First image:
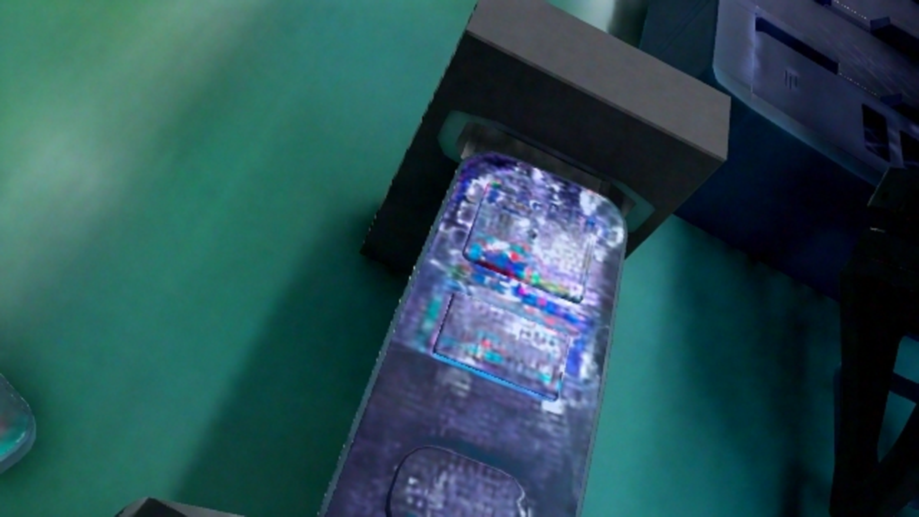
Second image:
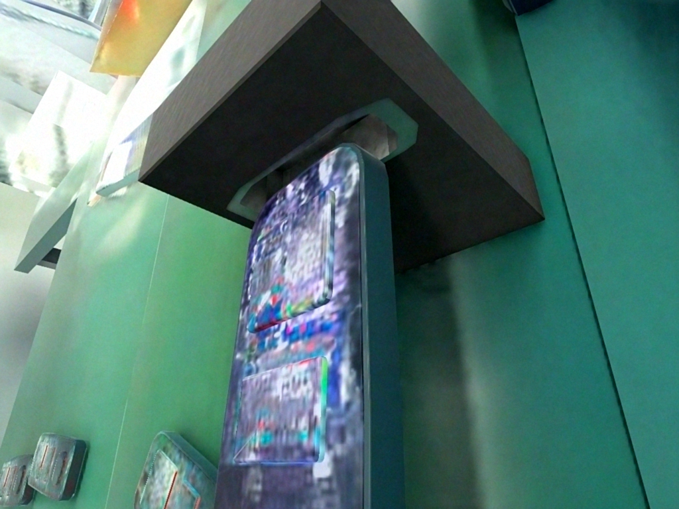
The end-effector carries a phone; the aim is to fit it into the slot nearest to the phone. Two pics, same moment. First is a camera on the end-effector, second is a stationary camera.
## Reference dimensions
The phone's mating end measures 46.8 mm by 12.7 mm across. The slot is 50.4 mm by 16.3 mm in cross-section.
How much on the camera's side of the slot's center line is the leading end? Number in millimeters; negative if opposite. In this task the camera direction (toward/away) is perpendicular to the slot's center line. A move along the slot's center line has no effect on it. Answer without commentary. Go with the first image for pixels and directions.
0
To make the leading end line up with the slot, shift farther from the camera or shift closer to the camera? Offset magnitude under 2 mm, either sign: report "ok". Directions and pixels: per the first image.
ok
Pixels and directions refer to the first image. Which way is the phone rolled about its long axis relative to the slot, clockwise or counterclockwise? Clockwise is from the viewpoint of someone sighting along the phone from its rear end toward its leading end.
Counterclockwise
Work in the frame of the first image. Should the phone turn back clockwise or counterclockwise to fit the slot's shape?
clockwise
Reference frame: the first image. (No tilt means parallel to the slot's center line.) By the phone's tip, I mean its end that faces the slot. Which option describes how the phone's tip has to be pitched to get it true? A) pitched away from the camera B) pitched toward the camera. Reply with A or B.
B
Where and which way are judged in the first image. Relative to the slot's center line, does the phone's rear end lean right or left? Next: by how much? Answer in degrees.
0.6° left
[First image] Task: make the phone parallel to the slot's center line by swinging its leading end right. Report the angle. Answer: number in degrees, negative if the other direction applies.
-0.6
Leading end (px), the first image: (546, 182)
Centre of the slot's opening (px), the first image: (544, 175)
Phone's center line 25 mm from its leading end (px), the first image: (526, 250)
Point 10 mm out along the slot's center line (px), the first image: (537, 202)
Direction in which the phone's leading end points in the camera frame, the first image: [0.26, -0.73, 0.63]
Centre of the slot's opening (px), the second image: (312, 174)
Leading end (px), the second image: (312, 179)
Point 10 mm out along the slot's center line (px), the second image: (311, 206)
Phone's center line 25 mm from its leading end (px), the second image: (308, 267)
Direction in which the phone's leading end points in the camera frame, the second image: [0.02, -0.89, 0.46]
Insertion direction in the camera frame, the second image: [-0.02, -0.89, 0.45]
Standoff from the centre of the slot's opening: 3 mm
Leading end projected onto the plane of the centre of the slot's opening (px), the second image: (313, 172)
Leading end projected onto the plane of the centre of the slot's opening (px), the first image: (547, 175)
